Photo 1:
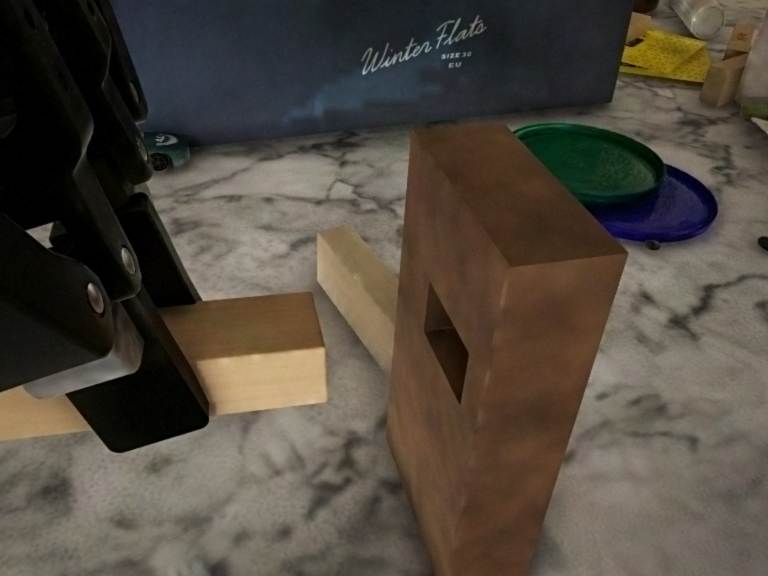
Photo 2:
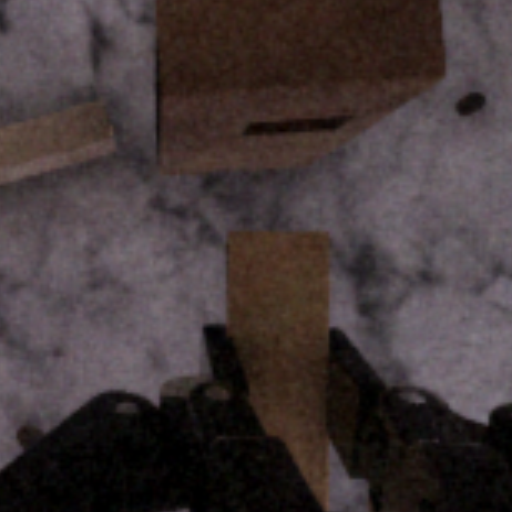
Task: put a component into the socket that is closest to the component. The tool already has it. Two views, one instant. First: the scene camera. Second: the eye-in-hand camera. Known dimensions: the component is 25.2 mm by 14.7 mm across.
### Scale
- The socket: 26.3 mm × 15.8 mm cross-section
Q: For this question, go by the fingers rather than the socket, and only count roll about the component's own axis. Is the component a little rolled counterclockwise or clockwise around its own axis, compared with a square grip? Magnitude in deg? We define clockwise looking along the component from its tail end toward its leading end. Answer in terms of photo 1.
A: Counterclockwise, 10°

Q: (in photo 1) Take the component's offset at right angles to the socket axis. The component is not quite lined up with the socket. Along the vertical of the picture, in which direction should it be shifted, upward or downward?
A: Downward

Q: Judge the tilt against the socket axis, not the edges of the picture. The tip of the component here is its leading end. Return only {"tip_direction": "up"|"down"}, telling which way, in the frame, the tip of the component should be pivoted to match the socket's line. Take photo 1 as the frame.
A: {"tip_direction": "up"}

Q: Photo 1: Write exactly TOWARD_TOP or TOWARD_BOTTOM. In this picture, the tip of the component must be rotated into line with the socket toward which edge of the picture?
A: TOWARD_TOP

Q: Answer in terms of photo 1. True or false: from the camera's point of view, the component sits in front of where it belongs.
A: False

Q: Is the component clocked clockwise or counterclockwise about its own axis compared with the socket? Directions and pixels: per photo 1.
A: Counterclockwise

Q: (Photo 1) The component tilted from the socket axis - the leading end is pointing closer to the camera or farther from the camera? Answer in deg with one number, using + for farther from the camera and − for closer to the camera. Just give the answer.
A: -4

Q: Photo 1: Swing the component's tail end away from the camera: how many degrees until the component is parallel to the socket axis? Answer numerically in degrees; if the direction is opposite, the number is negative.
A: -4

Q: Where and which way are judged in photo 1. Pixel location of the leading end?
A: (319, 344)

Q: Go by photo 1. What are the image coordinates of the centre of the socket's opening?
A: (444, 341)

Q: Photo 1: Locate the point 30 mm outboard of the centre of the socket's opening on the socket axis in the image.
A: (316, 360)

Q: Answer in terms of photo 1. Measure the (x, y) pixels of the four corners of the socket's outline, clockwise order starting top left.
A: (429, 280), (469, 353), (460, 406), (423, 331)

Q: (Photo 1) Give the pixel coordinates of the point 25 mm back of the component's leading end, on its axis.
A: (208, 355)

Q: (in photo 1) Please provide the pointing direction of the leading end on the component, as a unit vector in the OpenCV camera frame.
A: [0.98, -0.09, 0.18]

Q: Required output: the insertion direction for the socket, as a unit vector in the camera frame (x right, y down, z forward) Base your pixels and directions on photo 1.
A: [0.96, -0.12, 0.25]

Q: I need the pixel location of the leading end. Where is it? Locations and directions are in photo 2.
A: (276, 232)

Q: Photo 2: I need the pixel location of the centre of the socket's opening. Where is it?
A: (295, 126)

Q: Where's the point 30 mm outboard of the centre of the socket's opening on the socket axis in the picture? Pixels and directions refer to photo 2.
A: (303, 238)

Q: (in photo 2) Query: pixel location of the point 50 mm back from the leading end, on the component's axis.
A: (275, 422)

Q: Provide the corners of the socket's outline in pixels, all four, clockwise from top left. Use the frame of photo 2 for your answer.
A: (249, 122), (355, 115), (336, 130), (240, 136)

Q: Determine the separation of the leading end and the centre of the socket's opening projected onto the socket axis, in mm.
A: 28.0 mm

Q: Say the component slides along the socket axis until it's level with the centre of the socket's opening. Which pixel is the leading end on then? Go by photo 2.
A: (269, 129)

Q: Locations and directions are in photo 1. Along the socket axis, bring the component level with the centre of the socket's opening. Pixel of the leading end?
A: (434, 327)
